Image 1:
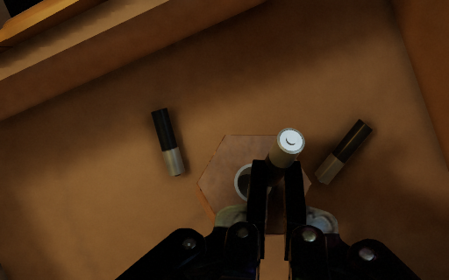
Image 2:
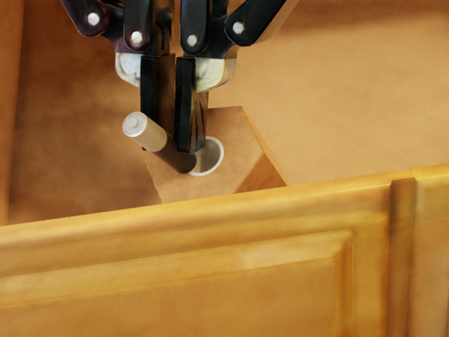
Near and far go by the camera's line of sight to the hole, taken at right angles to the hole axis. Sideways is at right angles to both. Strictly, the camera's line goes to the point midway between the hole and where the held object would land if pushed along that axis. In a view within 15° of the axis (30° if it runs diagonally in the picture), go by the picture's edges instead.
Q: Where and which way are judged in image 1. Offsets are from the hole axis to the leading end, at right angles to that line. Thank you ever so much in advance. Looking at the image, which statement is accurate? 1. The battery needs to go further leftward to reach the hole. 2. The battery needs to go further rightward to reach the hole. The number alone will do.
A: 1
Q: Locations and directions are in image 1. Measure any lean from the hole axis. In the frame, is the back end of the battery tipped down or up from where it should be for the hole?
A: up
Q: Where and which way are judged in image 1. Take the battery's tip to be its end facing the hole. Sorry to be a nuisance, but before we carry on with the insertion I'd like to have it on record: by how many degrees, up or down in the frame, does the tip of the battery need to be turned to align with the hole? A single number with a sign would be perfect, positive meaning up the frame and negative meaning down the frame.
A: +9°
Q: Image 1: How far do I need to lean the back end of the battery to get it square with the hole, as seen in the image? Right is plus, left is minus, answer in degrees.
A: -2°
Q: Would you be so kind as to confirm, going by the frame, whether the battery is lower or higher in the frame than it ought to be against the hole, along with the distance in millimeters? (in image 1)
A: Higher, 3.1 mm
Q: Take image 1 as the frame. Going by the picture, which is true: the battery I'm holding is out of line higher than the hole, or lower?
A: higher
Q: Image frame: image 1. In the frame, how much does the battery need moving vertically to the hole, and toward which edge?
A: 3.1 mm, toward the bottom edge
